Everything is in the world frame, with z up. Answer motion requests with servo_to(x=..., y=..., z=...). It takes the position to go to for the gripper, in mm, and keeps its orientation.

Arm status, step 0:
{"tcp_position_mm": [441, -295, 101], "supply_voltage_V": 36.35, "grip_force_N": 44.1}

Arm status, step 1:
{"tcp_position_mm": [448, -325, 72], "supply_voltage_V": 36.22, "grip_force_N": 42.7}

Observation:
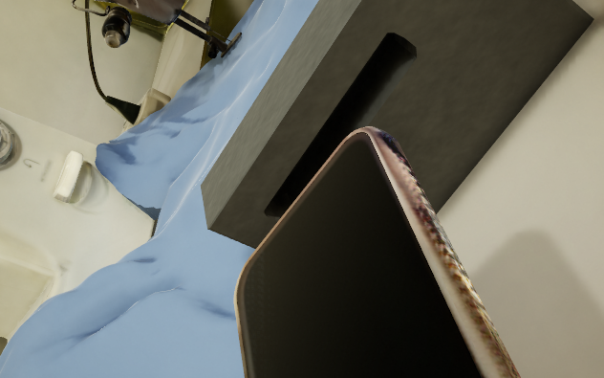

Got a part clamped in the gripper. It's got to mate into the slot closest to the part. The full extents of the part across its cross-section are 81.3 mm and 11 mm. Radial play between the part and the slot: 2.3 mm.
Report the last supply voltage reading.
36.22 V
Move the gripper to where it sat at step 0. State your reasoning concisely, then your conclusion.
Now at [448, -325, 72]
Move by [-7, 30, 29]
x: 448 - 7 = 441
y: -325 + 30 = -295
z: 72 + 29 = 101
Answer: servo_to(x=441, y=-295, z=101)
